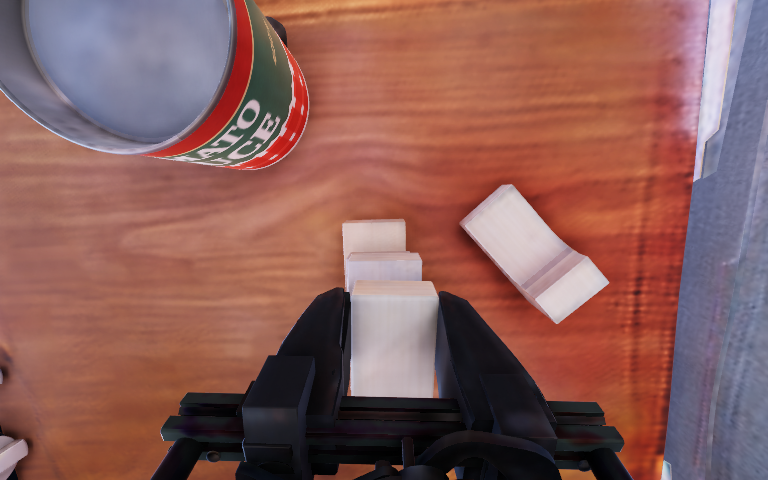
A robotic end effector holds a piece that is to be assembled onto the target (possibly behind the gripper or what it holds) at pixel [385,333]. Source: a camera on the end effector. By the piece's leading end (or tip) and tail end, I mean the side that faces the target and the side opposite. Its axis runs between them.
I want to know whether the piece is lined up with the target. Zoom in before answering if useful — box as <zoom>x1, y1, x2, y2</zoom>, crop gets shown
<zoom>300, 220, 560, 480</zoom>
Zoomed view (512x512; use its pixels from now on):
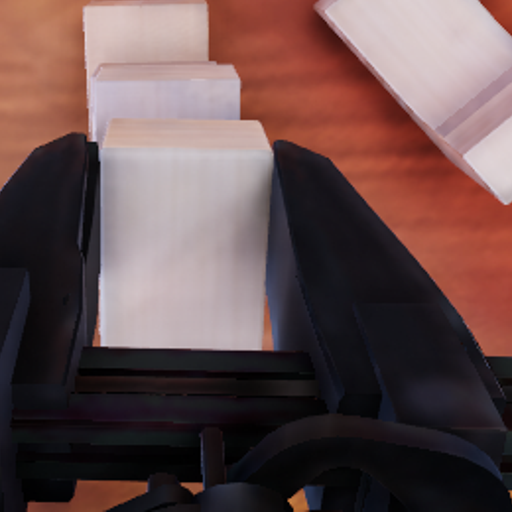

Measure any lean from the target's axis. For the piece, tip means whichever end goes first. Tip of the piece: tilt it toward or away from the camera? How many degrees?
Away, 4°

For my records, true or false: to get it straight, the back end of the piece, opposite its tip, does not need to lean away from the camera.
True

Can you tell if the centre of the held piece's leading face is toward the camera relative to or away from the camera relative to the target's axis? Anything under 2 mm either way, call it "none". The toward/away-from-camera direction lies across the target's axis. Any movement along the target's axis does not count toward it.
away

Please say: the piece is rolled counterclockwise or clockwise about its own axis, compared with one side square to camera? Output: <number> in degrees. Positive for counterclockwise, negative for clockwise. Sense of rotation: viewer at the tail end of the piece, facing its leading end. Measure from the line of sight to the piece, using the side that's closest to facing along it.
-3

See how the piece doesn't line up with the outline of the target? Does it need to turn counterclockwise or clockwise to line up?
counterclockwise

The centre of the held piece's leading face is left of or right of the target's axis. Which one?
right

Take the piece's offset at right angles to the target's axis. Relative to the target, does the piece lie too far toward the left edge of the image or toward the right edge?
It lies too far toward the right edge.

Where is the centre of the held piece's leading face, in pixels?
(181, 258)

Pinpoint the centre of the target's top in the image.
(169, 223)

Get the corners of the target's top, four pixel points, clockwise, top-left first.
(91, 79), (242, 78), (240, 356), (101, 357)

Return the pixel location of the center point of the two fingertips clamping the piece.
(183, 196)

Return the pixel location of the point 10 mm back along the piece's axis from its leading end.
(182, 289)

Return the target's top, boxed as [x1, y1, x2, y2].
[91, 78, 242, 357]

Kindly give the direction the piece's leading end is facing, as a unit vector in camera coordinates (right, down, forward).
[0.01, -0.23, 0.97]

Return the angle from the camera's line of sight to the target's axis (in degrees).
27

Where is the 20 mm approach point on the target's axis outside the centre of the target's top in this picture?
(168, 277)

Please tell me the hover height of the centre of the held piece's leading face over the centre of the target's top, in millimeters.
2

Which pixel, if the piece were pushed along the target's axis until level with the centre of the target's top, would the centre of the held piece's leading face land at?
(181, 253)

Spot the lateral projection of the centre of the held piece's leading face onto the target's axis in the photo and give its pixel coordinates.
(169, 228)
